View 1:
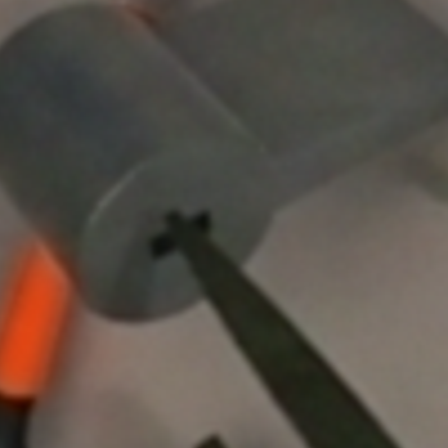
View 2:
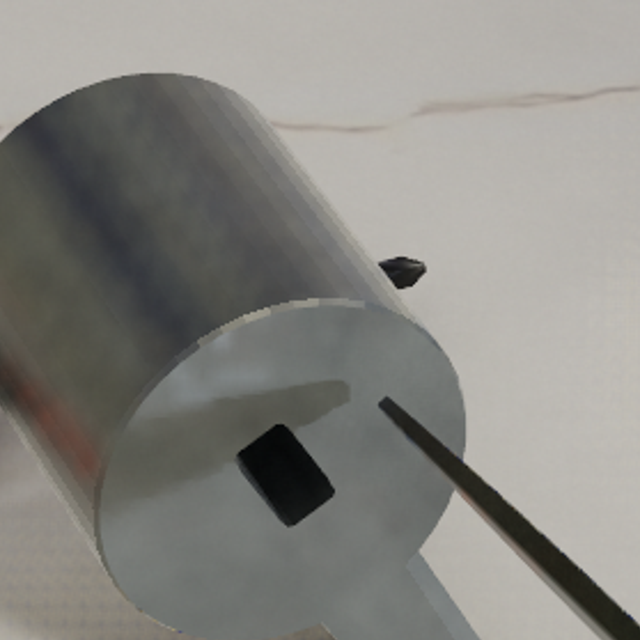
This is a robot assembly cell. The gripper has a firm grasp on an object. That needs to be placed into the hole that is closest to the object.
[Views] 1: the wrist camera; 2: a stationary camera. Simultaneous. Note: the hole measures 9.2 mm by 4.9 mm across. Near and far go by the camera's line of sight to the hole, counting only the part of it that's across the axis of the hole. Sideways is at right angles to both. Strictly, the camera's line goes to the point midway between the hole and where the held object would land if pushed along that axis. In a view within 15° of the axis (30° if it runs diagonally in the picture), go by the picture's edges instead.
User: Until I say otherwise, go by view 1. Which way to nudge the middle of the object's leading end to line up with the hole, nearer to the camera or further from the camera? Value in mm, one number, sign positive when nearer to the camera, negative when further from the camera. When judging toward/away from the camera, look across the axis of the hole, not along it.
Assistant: -9.8
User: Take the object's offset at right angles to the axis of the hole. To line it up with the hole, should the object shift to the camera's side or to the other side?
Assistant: the other side
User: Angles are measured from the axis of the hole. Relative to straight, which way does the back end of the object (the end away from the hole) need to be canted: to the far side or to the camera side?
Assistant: Far side
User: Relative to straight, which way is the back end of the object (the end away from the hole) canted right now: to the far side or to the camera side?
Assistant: Camera side
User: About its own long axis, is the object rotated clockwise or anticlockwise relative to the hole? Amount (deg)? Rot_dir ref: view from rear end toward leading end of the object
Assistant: 0.9° anticlockwise
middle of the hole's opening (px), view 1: [181, 235]
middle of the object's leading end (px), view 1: [169, 214]
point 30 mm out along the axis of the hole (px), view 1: [310, 388]
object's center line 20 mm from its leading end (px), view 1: [245, 312]
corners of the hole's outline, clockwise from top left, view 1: [147, 239], [209, 206], [213, 232], [152, 263]
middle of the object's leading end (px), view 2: [386, 406]
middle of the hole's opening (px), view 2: [285, 475]
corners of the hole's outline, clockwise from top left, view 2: [230, 458], [282, 419], [339, 492], [288, 530]
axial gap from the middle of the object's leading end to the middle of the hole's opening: 4.0 mm
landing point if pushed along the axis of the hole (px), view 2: [366, 378]
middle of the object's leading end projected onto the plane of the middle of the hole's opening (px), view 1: [153, 195]
